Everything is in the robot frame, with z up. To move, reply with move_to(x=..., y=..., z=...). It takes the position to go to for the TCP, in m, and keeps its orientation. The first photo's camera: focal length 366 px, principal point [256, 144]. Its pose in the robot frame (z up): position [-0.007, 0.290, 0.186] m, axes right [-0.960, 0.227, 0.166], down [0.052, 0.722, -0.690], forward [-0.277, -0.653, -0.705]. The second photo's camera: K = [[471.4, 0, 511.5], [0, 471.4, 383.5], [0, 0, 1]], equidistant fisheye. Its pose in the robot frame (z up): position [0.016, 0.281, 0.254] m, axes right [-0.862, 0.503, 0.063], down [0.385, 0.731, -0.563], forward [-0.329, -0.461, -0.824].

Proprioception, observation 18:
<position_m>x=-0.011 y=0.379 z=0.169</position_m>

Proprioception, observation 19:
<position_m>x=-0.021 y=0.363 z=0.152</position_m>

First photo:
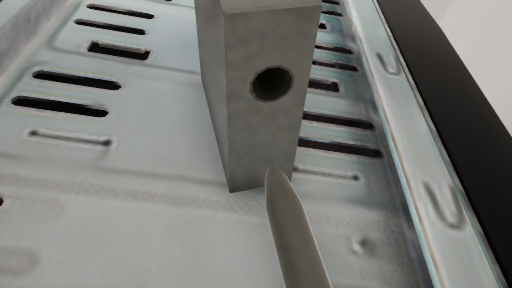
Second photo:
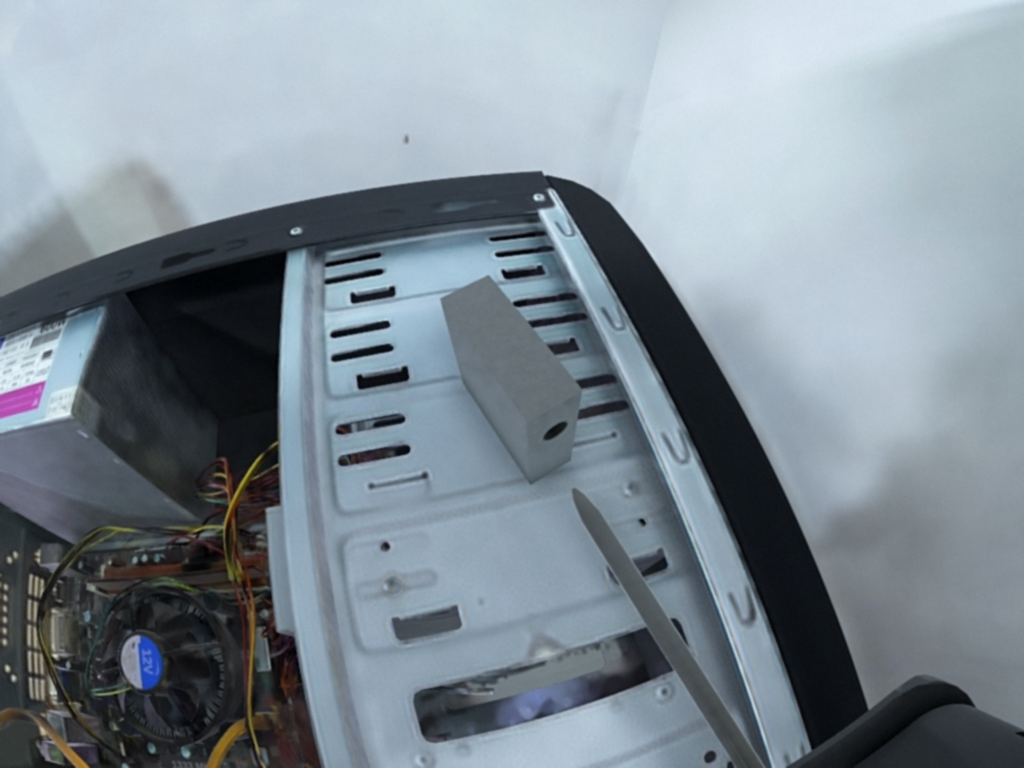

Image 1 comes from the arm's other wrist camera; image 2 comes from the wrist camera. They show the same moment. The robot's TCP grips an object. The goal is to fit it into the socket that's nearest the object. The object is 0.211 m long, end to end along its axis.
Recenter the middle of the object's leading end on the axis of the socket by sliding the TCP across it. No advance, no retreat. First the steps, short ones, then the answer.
Now at x=-0.021 y=0.363 z=0.152
Move by x=-0.003 y=0.000 z=0.006
x: -0.021 - 0.003 = -0.024
y: 0.363 + 0.000 = 0.363
z: 0.152 + 0.006 = 0.158
=> move_to(x=-0.024, y=0.363, z=0.158)

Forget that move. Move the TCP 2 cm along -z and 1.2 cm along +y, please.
move_to(x=-0.021, y=0.375, z=0.132)

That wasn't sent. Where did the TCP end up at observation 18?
x=-0.011 y=0.379 z=0.169

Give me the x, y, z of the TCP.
x=-0.021 y=0.363 z=0.152
